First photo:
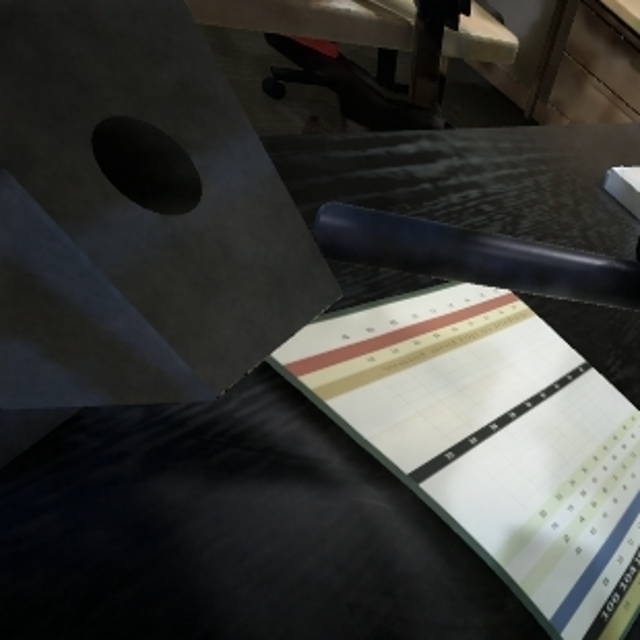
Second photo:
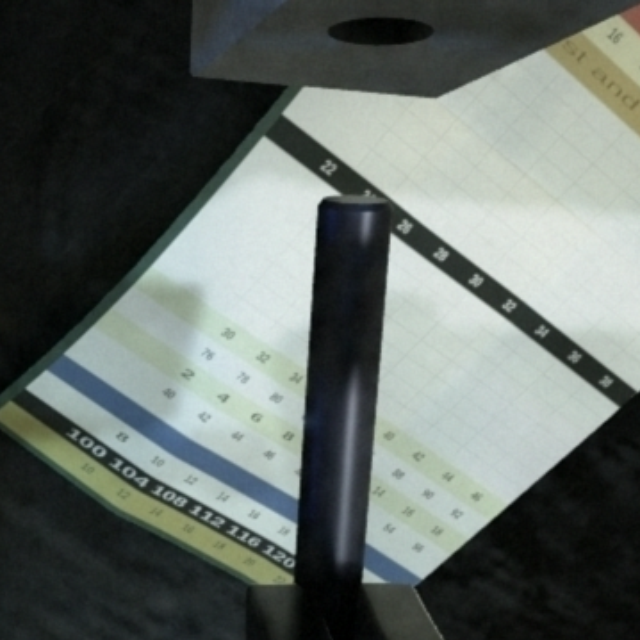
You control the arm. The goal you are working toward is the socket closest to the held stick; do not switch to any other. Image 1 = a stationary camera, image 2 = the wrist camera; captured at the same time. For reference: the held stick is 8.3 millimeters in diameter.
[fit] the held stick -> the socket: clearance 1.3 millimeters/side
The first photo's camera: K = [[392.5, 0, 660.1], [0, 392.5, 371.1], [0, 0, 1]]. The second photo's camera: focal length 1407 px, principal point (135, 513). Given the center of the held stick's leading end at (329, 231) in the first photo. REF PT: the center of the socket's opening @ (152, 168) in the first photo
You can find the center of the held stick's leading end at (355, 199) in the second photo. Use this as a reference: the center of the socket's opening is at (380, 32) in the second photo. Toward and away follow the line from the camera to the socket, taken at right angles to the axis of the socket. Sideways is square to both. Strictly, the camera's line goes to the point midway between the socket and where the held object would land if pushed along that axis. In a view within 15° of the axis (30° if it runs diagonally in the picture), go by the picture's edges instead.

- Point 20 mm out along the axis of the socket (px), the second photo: (370, 228)
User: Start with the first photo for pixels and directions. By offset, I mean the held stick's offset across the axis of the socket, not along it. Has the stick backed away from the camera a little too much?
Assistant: Yes
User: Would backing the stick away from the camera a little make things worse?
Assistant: Yes
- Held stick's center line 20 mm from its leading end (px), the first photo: (480, 258)
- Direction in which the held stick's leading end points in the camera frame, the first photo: [-0.96, -0.12, -0.27]
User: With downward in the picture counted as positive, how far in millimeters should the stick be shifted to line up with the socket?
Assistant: -7.9 mm
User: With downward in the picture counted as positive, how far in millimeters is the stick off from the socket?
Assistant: +7.9 mm
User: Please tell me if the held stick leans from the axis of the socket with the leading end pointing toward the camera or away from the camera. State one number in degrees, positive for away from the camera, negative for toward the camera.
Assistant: -7.8
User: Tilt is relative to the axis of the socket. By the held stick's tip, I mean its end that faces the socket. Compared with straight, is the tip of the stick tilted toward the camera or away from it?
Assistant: The tip is tilted 7.8° toward the camera.
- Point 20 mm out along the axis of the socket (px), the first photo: (321, 166)
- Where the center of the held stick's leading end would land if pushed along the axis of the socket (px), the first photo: (211, 233)
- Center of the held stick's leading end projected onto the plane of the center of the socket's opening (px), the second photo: (362, 52)
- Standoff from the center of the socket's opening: 15.8 mm
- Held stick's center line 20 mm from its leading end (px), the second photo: (342, 376)
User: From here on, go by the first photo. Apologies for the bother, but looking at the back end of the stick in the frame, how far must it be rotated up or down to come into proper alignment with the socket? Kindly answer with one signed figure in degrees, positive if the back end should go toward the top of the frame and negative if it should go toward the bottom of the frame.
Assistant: +13.1°
